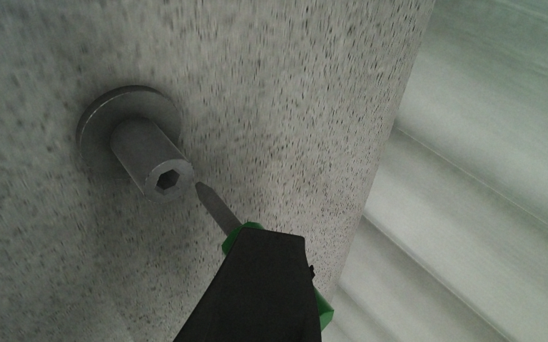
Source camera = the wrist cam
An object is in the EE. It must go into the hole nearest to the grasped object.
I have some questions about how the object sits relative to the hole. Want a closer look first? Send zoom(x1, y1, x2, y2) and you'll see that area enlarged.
zoom(150, 120, 290, 260)
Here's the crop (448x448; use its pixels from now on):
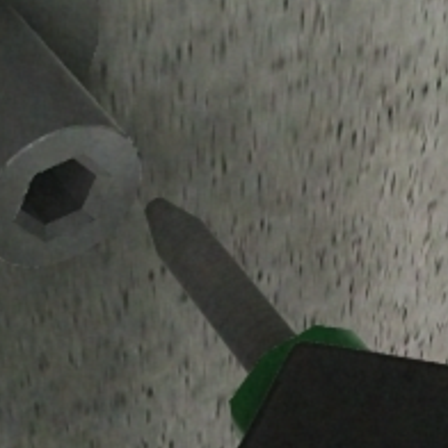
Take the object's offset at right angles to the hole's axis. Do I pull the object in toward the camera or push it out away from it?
Pull it in toward the camera, 3.7 mm.
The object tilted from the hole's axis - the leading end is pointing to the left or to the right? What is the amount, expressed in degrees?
right, 1.9°
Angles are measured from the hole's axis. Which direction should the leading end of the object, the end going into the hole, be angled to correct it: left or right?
left
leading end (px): [154, 206]
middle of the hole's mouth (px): [64, 198]
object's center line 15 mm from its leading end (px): [215, 282]
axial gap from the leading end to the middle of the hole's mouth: 7.0 mm
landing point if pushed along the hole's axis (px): [127, 174]
